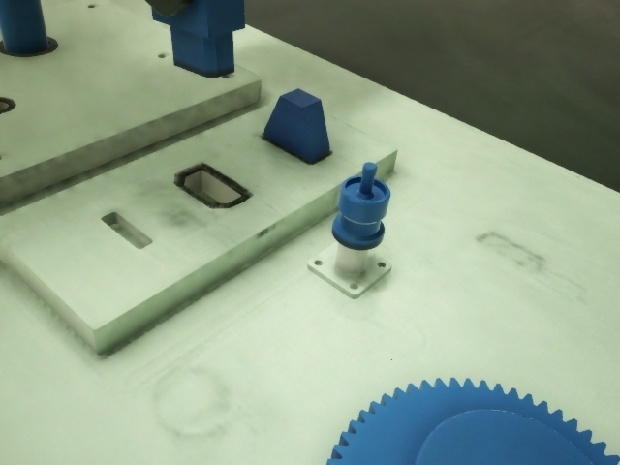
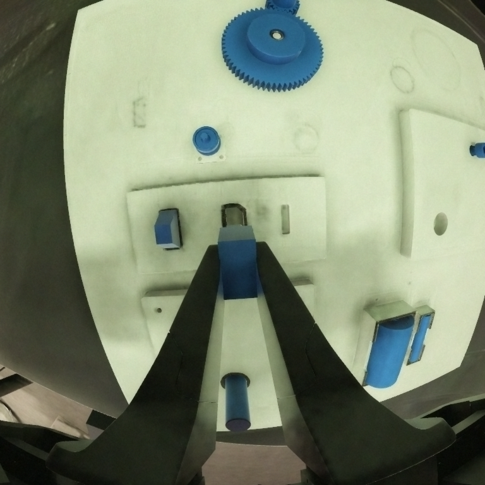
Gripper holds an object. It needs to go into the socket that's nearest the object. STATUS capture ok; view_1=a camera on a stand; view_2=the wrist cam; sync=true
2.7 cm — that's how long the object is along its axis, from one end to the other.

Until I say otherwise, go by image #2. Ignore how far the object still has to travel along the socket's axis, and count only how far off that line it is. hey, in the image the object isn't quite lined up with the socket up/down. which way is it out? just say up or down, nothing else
down

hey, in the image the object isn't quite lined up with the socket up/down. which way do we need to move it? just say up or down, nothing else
up

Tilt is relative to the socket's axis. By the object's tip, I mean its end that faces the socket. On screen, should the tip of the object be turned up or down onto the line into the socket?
down

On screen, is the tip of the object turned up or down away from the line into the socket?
up
